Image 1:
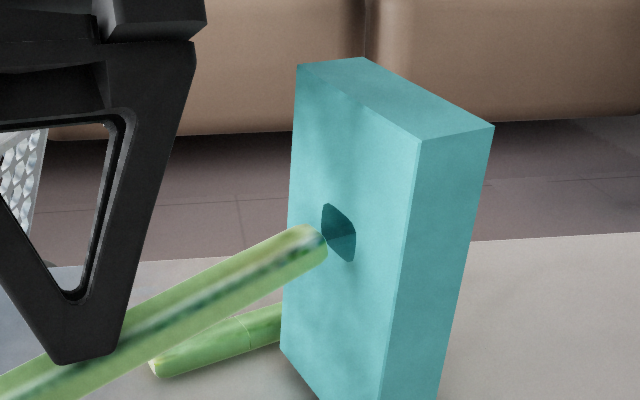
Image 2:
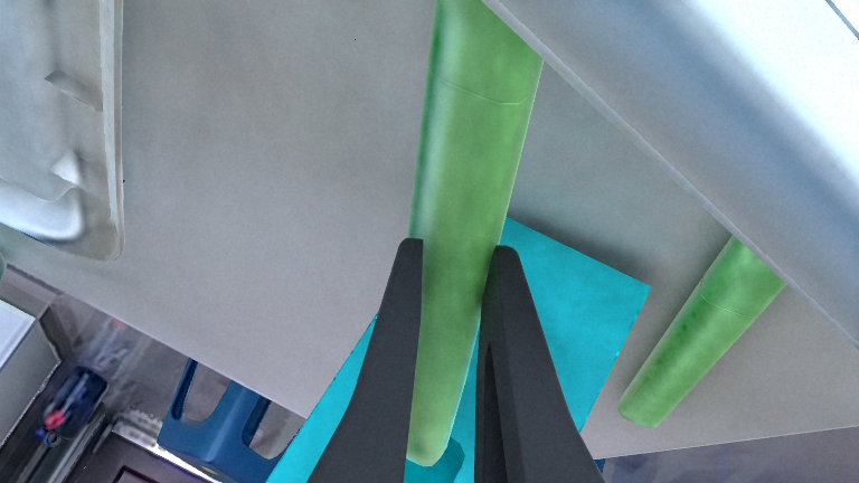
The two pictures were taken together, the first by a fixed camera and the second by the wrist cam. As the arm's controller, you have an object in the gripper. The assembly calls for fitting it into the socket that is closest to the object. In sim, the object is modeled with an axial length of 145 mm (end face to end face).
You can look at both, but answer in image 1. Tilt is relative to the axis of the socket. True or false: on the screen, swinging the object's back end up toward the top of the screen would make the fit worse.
False
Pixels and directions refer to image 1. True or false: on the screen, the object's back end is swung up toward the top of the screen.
False
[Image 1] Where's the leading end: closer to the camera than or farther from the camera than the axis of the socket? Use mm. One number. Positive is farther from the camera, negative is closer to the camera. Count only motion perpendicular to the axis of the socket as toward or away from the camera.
-1.5
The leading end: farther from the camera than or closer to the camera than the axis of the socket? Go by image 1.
Closer
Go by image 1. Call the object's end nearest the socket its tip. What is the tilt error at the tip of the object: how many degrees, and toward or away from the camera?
8° toward the camera
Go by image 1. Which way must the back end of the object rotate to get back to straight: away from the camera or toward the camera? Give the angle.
Toward the camera, 8°
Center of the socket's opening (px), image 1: (337, 232)
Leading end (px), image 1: (318, 238)
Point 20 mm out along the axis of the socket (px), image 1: (280, 247)
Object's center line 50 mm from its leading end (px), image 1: (165, 320)
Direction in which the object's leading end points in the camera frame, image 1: [0.83, -0.42, 0.37]
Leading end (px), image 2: (416, 446)
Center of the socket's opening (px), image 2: (422, 455)
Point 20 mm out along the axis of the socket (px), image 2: (421, 433)
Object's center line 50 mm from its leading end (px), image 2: (438, 320)
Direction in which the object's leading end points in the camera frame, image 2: [-0.10, 0.67, 0.74]
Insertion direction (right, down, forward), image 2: [0.00, 0.48, 0.88]
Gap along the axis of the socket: 7.7 mm
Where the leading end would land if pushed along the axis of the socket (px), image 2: (416, 454)
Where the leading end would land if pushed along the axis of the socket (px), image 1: (340, 232)
